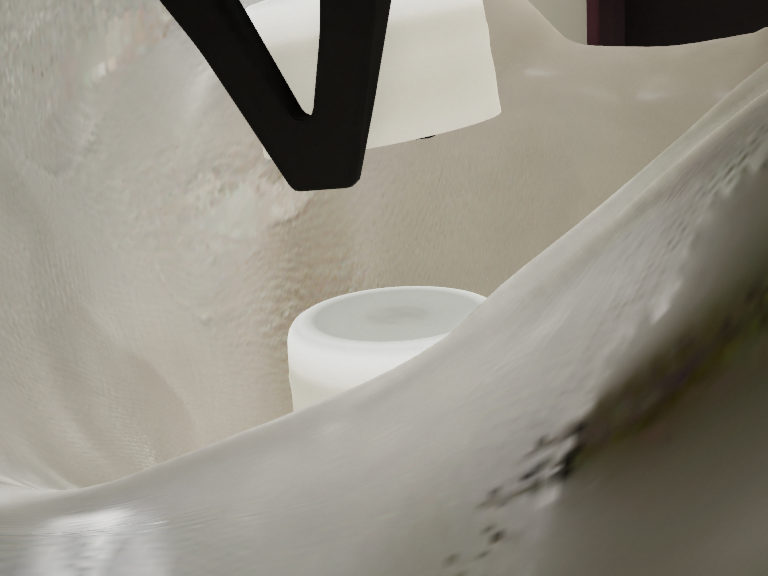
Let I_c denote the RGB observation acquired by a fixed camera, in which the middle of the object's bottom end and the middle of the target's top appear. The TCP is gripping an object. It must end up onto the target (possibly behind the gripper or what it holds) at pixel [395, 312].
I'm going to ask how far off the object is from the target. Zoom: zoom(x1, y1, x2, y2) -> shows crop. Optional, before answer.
zoom(220, 0, 640, 420)
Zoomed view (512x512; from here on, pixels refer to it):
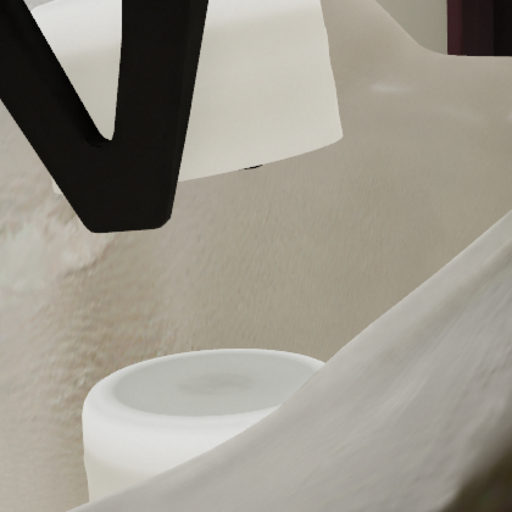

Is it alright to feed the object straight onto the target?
Not yet. Swing the object's back end 6 deg right, pivoting on its bottom. Then guide it straight on.

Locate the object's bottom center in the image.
(197, 161)

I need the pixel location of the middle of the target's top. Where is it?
(214, 381)

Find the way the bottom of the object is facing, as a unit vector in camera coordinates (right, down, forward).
[0.19, 0.95, 0.25]

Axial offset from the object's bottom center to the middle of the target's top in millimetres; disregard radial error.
42.3 mm

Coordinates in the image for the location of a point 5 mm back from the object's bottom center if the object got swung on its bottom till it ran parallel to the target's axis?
(195, 134)

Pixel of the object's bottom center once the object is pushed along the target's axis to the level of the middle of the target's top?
(214, 380)

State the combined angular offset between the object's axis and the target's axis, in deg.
7
